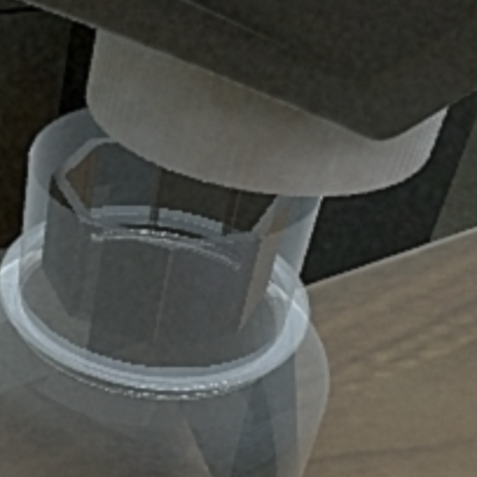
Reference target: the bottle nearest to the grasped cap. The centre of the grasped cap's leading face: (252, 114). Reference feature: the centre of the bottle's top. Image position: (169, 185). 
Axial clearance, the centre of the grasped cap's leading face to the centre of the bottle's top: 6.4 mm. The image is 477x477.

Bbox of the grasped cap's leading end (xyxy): [85, 49, 430, 197]
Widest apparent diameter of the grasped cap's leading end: 348 px
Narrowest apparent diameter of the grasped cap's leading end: 138 px
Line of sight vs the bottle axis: 60 deg
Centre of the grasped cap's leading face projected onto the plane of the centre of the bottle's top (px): (240, 165)
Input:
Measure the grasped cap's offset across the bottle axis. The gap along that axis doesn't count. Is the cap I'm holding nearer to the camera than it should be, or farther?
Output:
It's farther than it should be.
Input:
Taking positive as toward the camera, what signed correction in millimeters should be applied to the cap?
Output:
+7 mm
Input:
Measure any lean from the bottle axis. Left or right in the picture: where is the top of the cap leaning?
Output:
Right
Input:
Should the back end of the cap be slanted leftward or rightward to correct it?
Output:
It should be slanted leftward.
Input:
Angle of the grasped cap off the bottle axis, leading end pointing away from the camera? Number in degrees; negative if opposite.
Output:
-2
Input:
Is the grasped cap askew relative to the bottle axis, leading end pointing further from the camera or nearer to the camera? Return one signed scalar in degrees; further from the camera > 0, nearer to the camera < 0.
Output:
-2
